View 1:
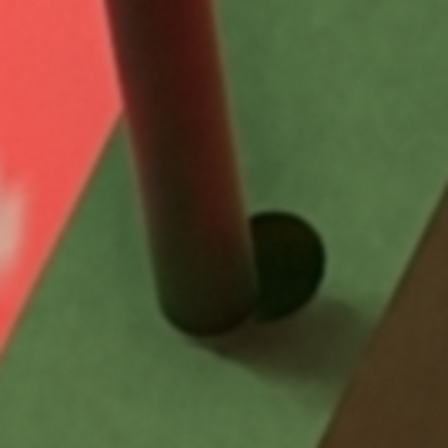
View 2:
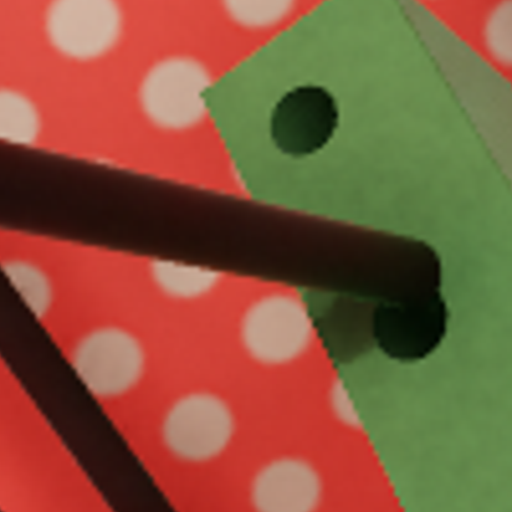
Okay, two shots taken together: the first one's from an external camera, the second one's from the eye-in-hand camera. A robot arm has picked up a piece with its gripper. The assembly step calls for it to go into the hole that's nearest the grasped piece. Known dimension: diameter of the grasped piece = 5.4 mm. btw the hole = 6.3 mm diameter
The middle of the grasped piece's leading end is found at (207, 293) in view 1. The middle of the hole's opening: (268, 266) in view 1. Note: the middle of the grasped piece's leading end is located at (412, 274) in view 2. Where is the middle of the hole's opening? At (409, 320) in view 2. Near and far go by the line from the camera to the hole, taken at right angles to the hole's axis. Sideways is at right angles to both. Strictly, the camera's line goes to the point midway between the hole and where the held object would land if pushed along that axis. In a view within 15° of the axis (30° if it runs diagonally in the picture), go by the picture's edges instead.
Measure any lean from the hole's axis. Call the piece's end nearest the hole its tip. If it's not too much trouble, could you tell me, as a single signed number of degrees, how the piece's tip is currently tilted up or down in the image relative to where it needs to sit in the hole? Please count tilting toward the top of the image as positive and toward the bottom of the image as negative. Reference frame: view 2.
+12°
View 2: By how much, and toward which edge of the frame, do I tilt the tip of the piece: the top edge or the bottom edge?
12° toward the bottom edge
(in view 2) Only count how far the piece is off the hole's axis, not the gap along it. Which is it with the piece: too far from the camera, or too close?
Too far from the camera, 1.5 mm.
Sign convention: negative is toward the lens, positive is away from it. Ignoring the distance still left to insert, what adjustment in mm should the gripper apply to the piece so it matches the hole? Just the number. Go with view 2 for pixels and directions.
-1.5
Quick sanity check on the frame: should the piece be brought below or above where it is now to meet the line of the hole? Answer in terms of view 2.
Below
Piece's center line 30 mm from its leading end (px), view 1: (165, 44)
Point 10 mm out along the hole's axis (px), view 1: (215, 193)
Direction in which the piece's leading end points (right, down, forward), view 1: [0.12, 0.41, 0.90]
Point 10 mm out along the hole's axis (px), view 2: (347, 279)
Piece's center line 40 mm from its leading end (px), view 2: (76, 200)
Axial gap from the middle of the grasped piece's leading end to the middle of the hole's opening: 0.7 mm
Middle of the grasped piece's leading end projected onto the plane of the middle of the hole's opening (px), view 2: (416, 276)
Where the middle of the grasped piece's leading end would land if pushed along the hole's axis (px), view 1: (211, 298)
